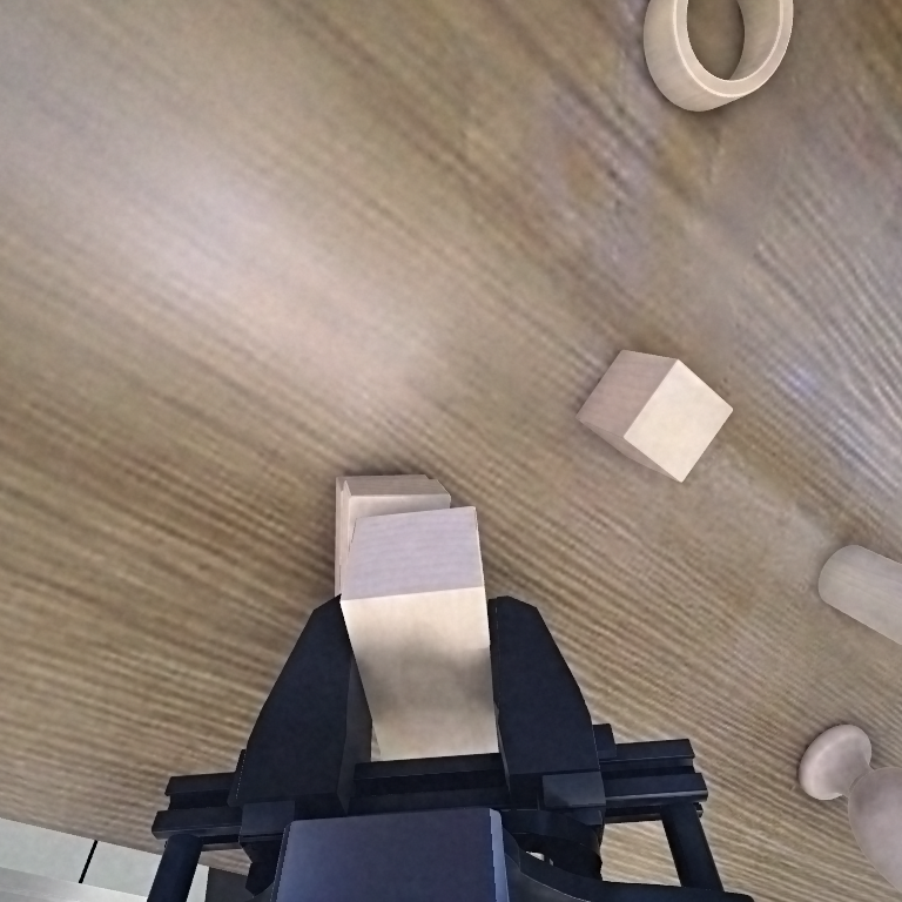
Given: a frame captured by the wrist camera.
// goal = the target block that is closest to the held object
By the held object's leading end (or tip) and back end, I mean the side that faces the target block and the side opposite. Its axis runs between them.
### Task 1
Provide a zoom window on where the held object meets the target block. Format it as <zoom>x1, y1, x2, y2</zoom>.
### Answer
<zoom>160, 390, 630, 860</zoom>
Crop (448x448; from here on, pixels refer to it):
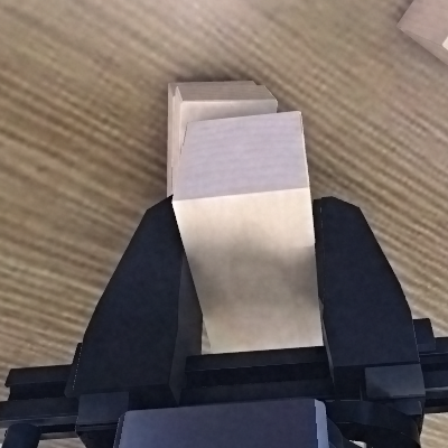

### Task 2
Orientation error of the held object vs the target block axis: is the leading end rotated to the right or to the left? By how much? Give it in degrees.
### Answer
17.8° right

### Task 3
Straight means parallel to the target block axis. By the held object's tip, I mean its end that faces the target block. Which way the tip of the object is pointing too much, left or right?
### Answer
It points too much to the right.

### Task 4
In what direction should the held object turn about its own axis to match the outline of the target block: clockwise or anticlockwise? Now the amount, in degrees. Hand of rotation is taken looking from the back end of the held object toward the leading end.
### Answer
12.9° clockwise

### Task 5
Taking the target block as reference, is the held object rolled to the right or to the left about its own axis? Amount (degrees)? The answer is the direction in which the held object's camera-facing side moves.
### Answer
12.9° left

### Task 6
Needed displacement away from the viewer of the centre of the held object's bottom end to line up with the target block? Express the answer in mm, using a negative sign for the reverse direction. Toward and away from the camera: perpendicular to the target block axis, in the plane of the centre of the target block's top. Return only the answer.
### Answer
+0.4

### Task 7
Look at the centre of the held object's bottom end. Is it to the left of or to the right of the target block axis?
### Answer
Right

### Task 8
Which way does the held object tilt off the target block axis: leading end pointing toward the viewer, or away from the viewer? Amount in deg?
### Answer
9.2° toward

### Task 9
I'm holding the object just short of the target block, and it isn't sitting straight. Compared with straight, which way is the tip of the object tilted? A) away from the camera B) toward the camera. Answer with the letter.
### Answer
B

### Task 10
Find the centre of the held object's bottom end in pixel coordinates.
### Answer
(257, 203)

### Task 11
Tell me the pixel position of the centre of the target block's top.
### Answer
(225, 195)

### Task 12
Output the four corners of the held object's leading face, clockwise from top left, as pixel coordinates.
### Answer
(186, 121), (300, 109), (316, 271), (222, 280)

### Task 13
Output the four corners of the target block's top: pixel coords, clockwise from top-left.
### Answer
(179, 100), (279, 99), (264, 278), (172, 288)

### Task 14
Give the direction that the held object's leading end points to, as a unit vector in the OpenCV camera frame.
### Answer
[-0.03, -0.50, 0.87]

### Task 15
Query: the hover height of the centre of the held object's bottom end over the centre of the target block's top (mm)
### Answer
12.0

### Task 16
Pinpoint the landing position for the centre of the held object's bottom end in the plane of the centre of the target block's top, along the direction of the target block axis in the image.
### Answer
(248, 183)

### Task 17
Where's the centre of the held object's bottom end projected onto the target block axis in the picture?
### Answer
(233, 216)

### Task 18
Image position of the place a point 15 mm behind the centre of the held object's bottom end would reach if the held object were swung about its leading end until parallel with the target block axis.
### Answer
(272, 232)
